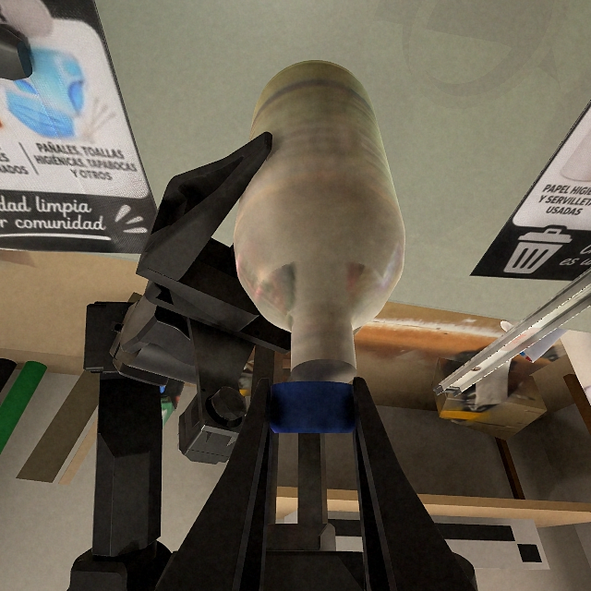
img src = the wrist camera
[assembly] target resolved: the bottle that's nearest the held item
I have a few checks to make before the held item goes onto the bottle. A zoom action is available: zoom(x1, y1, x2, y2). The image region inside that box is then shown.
zoom(230, 300, 380, 450)
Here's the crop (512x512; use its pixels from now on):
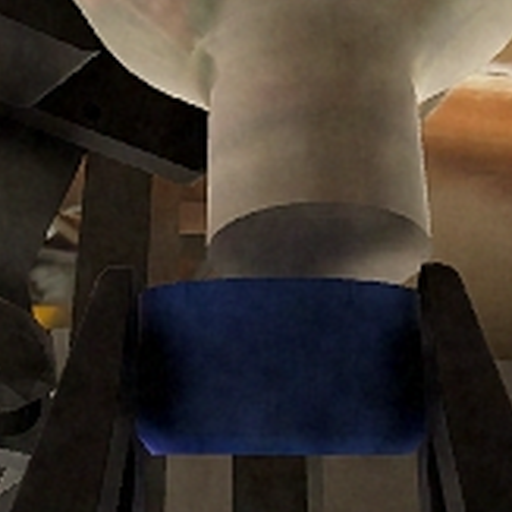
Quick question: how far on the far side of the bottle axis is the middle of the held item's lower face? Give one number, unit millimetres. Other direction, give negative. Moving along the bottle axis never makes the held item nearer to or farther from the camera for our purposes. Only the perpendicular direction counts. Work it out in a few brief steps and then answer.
Leading end at [278, 294], bottle at [318, 254]
Gap along the axis ≈ 6.2 mm
Pushed straight on, it lands at [277, 238]
Its miss has a component of 16.3 px nearer to the camera
Scale that way ≈ 4.13 px/mm
Offset = 16.3 / 4.13 = 3.9 mm
Answer: -3.9
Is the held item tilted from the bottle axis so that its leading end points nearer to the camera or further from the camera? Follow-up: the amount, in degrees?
16° nearer
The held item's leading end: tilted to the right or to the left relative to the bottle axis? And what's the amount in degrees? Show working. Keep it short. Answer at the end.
Leading end at [278, 294]
10 mm back along its center line: [280, 398]
If it were straight, that would be at [280, 393]
The difference has a component of 0.5 px to the left
At about 10.21 px/mm, that's 0.5 / 10.21 = 0.0 mm
Its tail end leans asin(0.0 / 10) = 0° that way
Answer: 0°
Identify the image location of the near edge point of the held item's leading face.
[275, 275]
